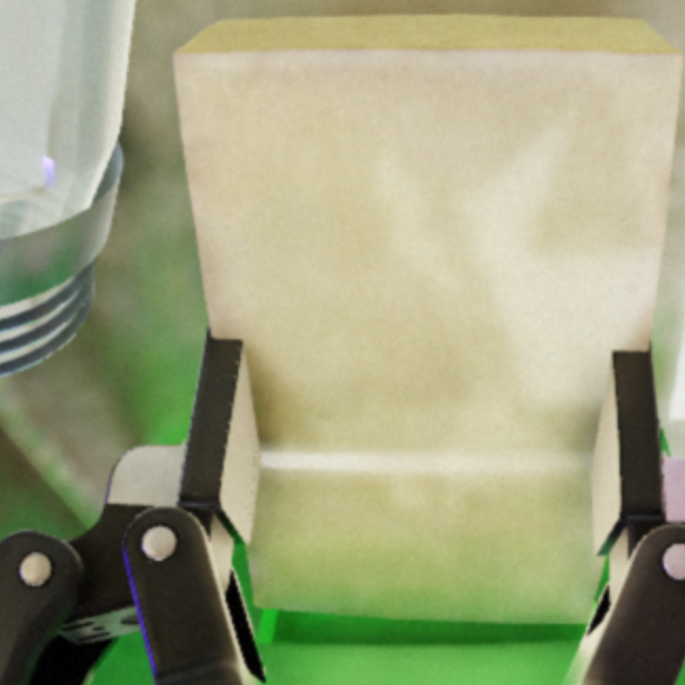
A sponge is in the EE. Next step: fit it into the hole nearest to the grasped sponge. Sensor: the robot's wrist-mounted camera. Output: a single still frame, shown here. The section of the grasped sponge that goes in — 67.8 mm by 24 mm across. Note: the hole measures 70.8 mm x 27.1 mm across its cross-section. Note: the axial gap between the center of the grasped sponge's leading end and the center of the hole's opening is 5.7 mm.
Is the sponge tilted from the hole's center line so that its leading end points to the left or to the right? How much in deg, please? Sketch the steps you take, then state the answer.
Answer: Leading end at [424, 579]
50 mm back along its center line: [429, 385]
If it were straight, that would be at [408, 396]
The difference has a component of 22.8 px to the right
At about 5.82 px/mm, that's 22.8 / 5.82 = 3.9 mm
Its rear end leans asin(3.9 / 50) = 4° that way, so its leading end points to the left
Answer: Left, 4°

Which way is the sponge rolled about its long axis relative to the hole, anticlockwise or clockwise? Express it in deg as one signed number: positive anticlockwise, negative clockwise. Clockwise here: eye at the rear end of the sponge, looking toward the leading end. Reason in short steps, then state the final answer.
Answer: Across its leading end, its midline runs from [265, 569] to [584, 581]
Matched to the hole, that would run from [264, 570] to [584, 580]
So it's rolled about 1° clockwise
Answer: -1

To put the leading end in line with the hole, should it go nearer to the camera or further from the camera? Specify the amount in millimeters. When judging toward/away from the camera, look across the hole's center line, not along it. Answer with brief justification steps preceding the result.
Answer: Leading end at [424, 579], hole at [428, 594]
Gap along the axis ≈ 5.7 mm
Pushed straight in, it lands at [425, 595]
Its miss has a component of 0.8 px nearer to the camera
Scale that way ≈ 3.62 px/mm
Offset = 0.8 / 3.62 = 0.2 mm
Answer: Further, 0.2 mm

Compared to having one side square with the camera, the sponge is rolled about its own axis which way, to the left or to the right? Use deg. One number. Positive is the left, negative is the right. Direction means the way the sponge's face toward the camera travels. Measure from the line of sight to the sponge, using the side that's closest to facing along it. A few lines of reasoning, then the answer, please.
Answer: Across its leading end, its midline runs from [265, 569] to [584, 581]
Square to the camera, that would run from [264, 571] to [584, 579]
So it's rolled about 1° to the left
Answer: 1

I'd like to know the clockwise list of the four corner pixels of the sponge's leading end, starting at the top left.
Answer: [275, 530], [579, 541], [589, 625], [254, 611]

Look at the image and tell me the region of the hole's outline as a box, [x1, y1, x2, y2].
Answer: [255, 540, 599, 642]

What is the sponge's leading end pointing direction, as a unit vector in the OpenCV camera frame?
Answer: [0.05, 0.89, 0.44]
